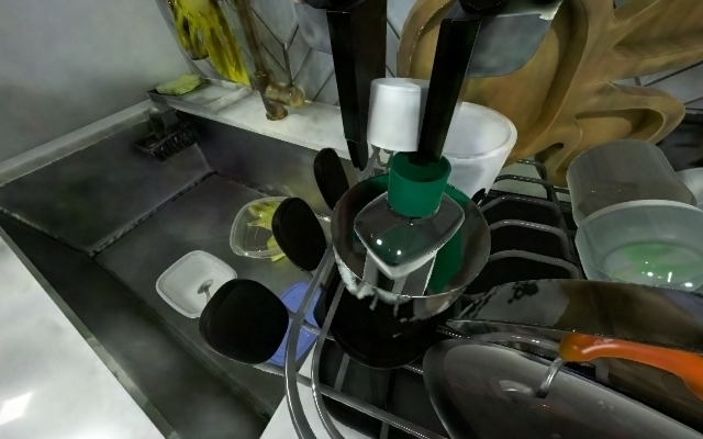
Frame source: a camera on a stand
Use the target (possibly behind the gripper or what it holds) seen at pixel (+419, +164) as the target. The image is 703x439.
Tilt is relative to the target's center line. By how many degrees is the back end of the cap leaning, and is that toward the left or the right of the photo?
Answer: 2°, toward the right.
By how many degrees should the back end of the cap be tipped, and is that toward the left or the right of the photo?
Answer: 2°, toward the left.
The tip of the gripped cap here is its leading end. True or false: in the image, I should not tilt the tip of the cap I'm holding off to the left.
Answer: True
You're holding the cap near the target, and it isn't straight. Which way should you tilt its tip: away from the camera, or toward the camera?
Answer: away
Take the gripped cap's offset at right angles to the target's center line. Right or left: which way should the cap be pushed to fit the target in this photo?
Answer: It should be pushed to the right.
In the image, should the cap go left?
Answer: No
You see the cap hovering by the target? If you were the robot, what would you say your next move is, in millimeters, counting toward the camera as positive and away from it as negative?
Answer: +10 mm
